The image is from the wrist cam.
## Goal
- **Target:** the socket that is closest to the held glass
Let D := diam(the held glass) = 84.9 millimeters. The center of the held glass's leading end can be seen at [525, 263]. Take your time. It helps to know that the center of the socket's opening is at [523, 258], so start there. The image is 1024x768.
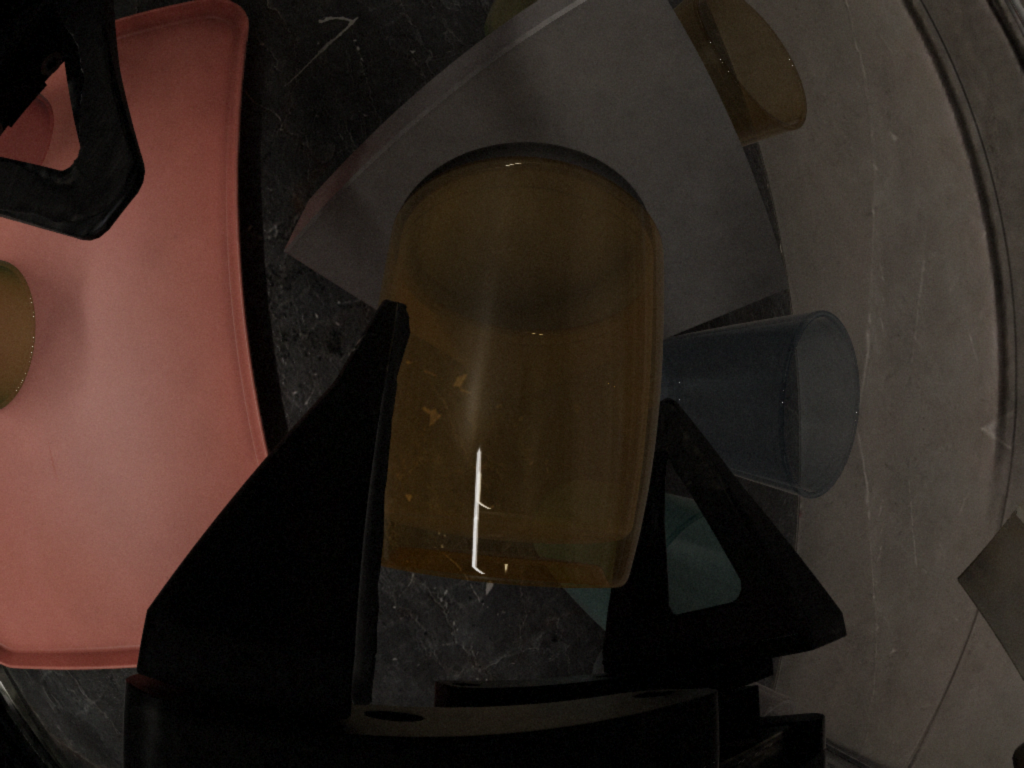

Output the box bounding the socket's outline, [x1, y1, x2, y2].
[392, 143, 651, 336]

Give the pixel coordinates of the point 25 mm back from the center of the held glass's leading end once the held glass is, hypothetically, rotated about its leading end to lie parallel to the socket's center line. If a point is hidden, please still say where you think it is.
[528, 324]

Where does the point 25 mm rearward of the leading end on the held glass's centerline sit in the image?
[520, 331]

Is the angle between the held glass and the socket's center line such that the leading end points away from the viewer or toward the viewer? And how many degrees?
7.2 degrees toward

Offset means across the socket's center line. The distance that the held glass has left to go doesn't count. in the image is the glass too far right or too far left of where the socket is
too far right

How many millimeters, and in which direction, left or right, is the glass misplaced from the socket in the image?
1 mm, right

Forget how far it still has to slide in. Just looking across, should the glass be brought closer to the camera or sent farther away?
farther away

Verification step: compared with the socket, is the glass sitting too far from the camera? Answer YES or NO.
NO

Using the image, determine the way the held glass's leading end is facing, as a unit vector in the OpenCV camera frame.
[0.08, -0.91, 0.41]

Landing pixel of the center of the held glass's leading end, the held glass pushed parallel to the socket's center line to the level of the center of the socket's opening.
[525, 249]

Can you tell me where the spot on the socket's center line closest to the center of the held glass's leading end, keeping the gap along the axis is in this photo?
[523, 271]

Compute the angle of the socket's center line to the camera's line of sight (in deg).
42.3

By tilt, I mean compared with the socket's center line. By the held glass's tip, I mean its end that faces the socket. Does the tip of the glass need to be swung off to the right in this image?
No.

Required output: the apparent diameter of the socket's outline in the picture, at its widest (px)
259

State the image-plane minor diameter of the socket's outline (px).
194
